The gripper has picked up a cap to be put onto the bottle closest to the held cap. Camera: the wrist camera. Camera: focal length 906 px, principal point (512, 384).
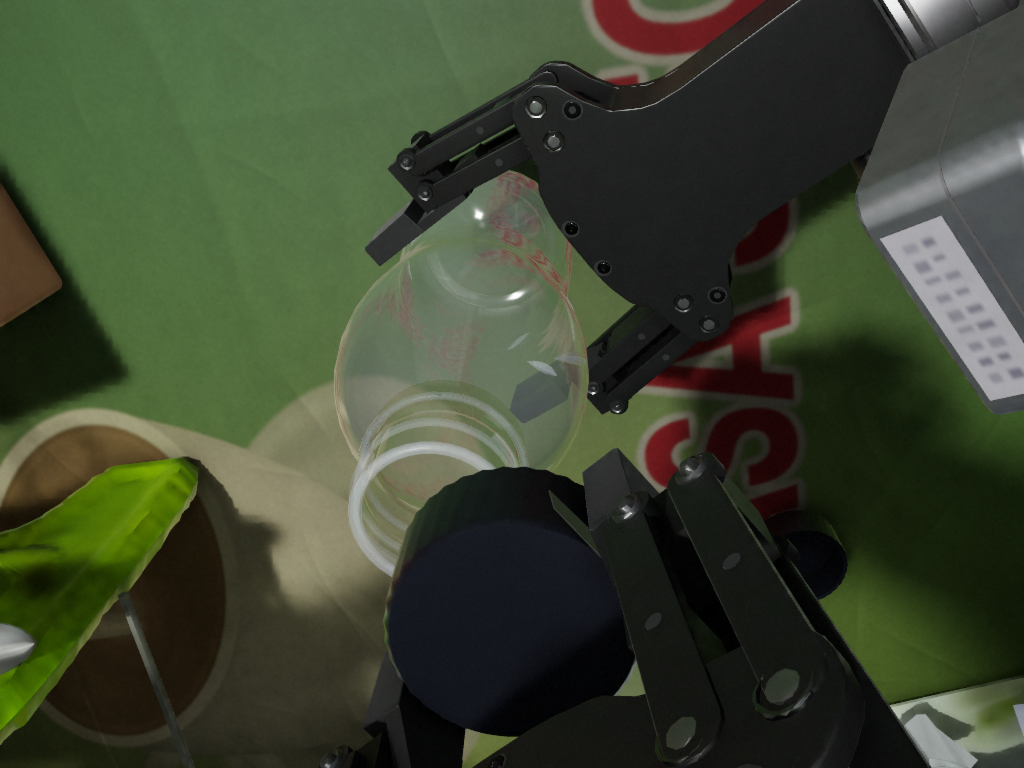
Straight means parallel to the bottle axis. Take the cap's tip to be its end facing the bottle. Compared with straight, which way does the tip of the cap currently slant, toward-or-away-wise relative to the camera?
Away from the camera
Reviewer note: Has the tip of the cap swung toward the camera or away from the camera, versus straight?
The tip has swung 5° away from the camera.
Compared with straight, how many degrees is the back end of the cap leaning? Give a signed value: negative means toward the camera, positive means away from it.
-5°
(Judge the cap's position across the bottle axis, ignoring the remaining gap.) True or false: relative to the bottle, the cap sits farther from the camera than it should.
False
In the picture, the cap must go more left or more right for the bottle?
More left
